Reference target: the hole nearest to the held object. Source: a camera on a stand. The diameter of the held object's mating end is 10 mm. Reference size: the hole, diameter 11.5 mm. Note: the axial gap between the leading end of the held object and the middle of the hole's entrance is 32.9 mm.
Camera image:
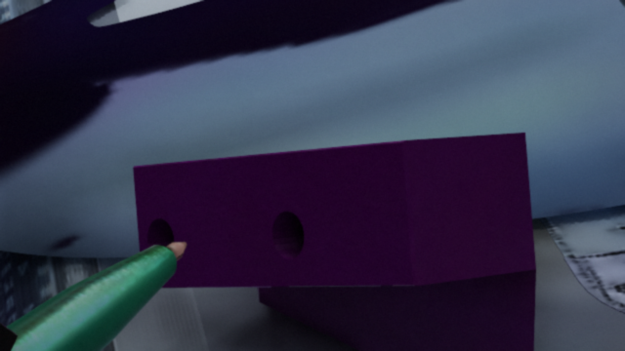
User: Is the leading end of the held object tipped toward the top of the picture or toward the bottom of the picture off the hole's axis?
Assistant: Up
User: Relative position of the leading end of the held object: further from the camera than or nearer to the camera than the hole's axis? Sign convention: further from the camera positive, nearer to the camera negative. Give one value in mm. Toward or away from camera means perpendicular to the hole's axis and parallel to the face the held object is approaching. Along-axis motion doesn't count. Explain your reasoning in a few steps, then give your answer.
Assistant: Leading end at [184, 243], hole at [288, 235]
Gap along the axis ≈ 32.9 mm
Pushed straight in, it lands at [295, 232]
Its miss has a component of 7.7 px nearer to the camera
Scale that way ≈ 2.73 px/mm
Offset = 7.7 / 2.73 = 2.8 mm
=> -2.8
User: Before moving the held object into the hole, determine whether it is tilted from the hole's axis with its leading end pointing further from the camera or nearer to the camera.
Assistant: Further
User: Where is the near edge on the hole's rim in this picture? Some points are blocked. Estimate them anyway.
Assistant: [303, 233]
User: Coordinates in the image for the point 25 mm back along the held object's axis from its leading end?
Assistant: [120, 291]
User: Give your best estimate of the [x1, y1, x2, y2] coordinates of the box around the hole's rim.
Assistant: [272, 211, 304, 259]
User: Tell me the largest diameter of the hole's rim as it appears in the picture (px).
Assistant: 49
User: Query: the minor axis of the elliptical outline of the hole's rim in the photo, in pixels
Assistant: 31
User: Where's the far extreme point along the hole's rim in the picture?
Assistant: [272, 237]
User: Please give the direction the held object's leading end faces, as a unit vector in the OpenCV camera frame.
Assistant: [0.50, -0.38, 0.78]
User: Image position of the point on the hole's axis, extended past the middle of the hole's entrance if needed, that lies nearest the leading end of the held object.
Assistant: [177, 247]
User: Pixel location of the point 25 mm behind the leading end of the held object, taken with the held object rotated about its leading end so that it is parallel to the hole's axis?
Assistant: [92, 253]
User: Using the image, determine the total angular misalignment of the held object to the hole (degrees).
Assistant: 25
